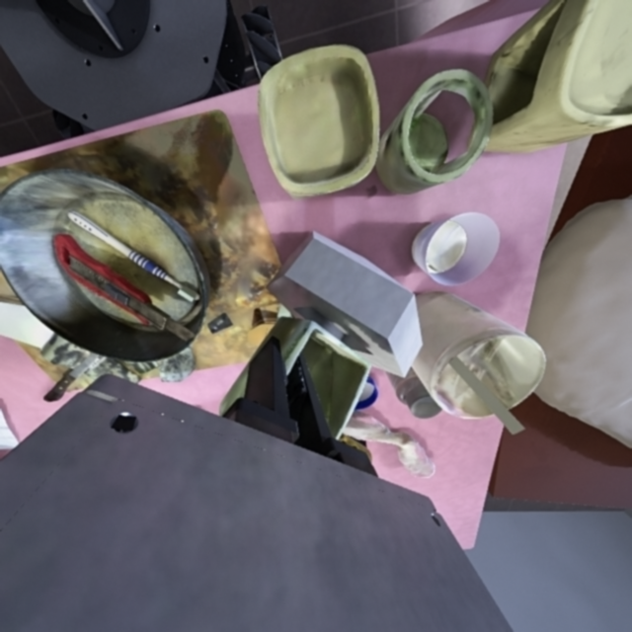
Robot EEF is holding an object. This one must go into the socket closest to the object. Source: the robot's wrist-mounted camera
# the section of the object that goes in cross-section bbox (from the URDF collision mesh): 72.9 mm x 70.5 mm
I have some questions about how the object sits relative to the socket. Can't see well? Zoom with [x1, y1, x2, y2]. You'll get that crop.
[240, 200, 440, 400]
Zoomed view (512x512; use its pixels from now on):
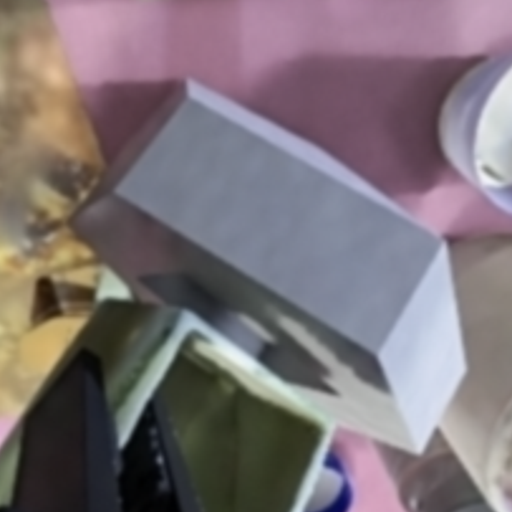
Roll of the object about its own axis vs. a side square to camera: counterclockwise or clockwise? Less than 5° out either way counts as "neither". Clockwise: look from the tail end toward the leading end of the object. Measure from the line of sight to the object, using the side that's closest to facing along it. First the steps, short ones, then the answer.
Across its leading end, its midline runs from (137, 297) to (278, 400)
Square to the camera, that would run from (128, 302) to (301, 405)
So it's rolled about 31° clockwise
=> Clockwise
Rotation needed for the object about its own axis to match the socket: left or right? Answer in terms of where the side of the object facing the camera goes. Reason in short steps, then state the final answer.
Across its leading end, its midline runs from (137, 297) to (278, 400)
Matched to the socket, that would run from (133, 297) to (284, 402)
So it's rolled about 6° right
=> Left
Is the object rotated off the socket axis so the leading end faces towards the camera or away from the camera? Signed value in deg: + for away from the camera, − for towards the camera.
0
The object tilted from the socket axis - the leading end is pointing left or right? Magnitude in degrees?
Left, 4°
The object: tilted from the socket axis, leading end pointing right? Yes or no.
No
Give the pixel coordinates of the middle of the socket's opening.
(228, 332)
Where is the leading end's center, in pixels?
(213, 352)
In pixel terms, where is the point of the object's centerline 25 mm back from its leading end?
(176, 417)
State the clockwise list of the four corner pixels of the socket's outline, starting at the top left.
(130, 275), (195, 270), (348, 401), (250, 371)
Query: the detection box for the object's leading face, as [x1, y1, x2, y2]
[102, 292, 344, 424]
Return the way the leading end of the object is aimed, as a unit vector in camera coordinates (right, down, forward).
[0.51, -0.83, 0.22]
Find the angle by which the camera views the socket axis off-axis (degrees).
78°
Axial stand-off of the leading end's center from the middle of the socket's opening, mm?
15.3 mm
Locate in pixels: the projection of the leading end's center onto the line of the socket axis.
(207, 363)
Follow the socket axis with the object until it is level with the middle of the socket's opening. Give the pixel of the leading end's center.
(237, 317)
